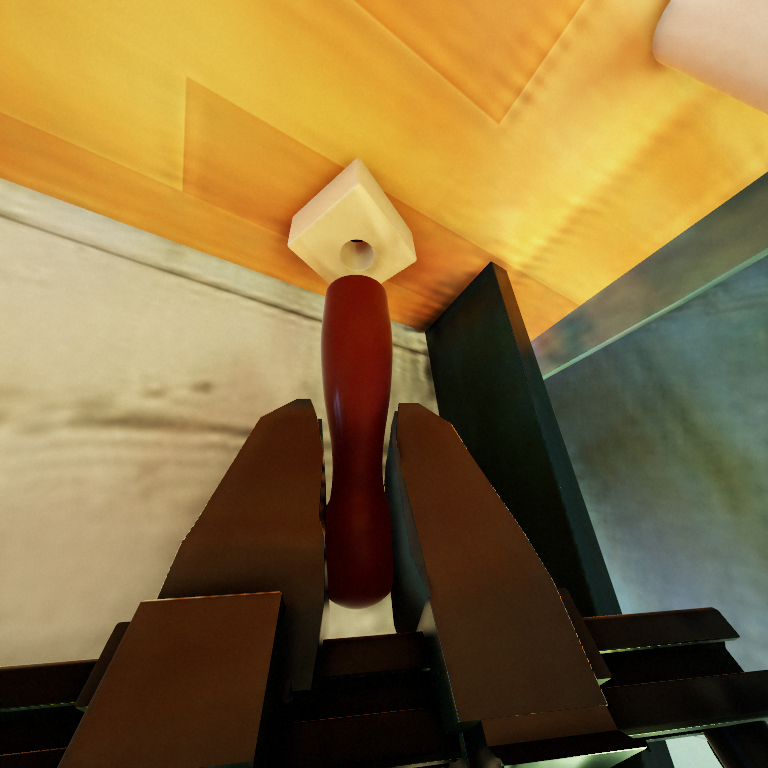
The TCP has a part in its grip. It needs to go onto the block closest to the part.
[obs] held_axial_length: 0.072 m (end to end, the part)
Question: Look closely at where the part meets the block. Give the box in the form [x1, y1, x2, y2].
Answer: [150, 180, 580, 610]
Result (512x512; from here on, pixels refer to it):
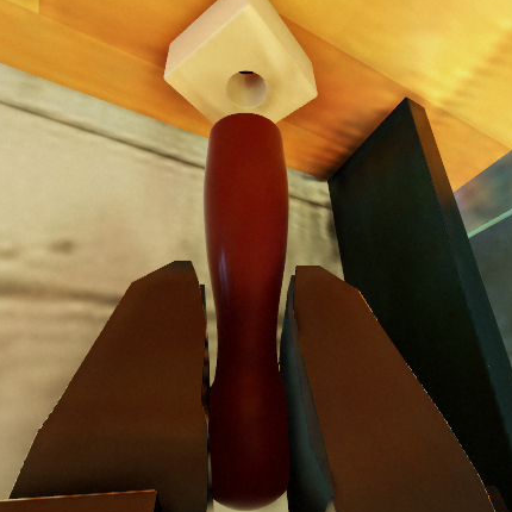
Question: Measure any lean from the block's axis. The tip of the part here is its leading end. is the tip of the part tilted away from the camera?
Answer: no
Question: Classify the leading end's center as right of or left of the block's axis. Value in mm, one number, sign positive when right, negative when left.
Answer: 0.5
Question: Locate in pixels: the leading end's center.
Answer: (245, 138)
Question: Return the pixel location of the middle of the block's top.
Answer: (243, 88)
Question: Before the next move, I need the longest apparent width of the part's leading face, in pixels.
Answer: 74 px
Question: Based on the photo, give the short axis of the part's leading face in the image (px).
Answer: 51 px
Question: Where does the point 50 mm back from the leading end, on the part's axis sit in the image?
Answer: (247, 359)
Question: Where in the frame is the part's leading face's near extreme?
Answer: (245, 111)
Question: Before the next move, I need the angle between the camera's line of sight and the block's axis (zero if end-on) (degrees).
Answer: 34°
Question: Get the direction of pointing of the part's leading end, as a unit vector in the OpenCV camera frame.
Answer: [-0.04, -0.90, 0.43]
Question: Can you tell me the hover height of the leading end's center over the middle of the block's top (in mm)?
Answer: 20.5 mm
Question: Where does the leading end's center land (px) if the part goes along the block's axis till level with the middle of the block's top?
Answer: (245, 86)
